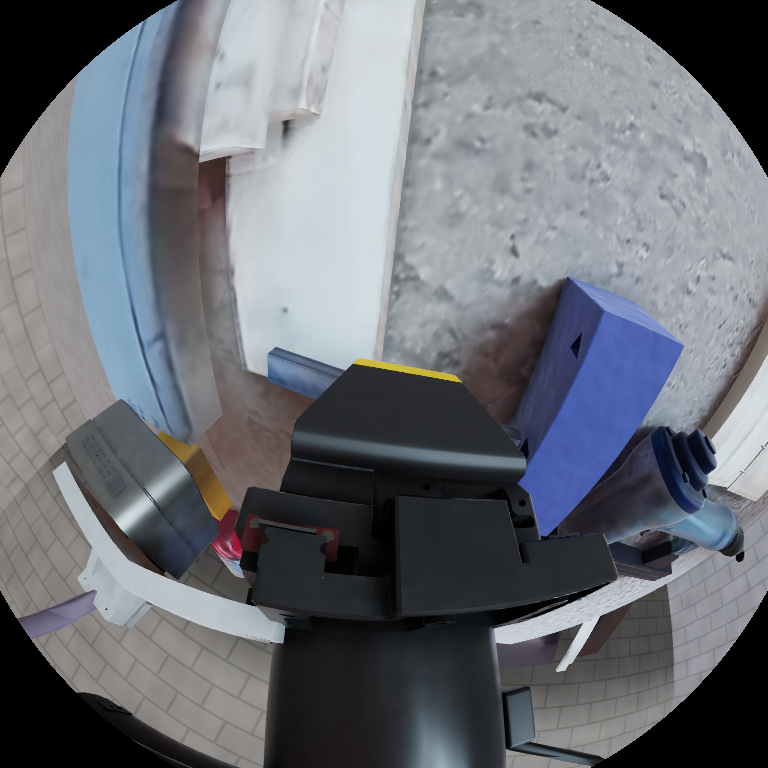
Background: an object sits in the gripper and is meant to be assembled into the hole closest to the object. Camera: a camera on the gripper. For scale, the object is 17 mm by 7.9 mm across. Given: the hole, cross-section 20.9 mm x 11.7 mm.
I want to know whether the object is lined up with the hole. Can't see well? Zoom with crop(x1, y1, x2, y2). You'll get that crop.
crop(450, 390, 570, 510)
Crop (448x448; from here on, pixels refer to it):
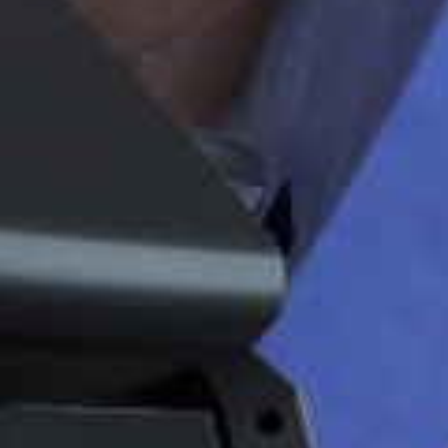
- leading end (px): (233, 214)
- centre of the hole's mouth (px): (258, 265)
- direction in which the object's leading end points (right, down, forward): [0.94, 0.32, -0.09]
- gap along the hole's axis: 3.8 mm
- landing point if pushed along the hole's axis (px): (260, 221)
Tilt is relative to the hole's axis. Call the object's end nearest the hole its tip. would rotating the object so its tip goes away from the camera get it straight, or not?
no
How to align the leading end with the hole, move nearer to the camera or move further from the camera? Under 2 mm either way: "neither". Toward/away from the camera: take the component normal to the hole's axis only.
nearer
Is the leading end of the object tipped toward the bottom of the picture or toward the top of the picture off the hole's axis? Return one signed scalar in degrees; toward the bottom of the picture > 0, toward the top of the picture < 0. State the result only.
4
